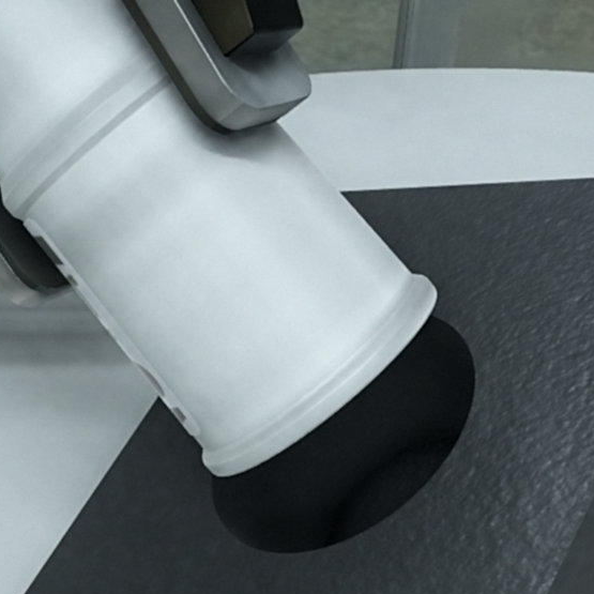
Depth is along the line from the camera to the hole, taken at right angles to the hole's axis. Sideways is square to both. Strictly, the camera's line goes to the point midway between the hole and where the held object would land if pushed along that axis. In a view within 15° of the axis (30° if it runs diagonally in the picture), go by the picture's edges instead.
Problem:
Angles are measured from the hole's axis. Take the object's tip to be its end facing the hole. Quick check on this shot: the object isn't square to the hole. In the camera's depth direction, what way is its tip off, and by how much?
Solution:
Toward the camera, 24°
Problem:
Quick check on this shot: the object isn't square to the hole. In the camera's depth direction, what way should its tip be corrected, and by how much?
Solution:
Away from the camera, 24°
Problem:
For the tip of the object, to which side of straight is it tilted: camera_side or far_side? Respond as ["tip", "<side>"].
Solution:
["tip", "camera_side"]
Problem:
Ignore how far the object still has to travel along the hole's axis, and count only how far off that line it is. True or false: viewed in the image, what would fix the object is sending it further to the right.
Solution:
False
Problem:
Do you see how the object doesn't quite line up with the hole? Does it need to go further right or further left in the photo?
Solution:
It needs to go further left.
